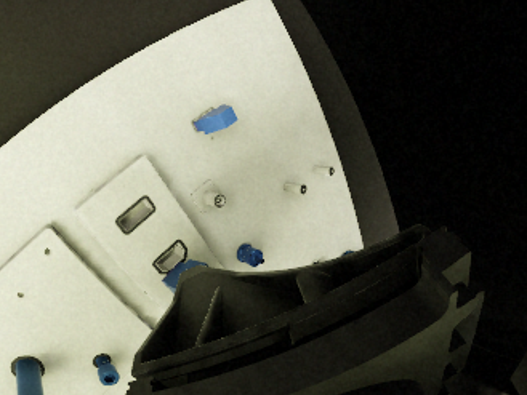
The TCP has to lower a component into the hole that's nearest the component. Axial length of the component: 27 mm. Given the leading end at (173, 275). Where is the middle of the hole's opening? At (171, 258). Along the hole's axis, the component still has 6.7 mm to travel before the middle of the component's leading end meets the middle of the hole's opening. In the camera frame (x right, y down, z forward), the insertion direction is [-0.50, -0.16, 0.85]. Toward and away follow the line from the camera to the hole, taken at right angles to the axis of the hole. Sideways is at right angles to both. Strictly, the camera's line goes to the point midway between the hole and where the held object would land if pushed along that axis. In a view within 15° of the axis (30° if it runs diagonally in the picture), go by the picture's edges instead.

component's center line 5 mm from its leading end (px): (178, 276)
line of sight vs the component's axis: 35°
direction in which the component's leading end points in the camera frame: [-0.60, 0.02, 0.80]
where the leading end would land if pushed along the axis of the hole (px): (169, 271)
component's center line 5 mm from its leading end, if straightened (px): (177, 278)
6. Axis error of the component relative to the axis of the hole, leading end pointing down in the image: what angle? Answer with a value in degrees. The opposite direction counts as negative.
12
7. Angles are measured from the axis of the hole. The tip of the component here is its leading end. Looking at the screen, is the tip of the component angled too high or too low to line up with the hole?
Too low
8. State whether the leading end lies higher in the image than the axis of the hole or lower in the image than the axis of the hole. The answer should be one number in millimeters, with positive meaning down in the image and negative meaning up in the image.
7.2
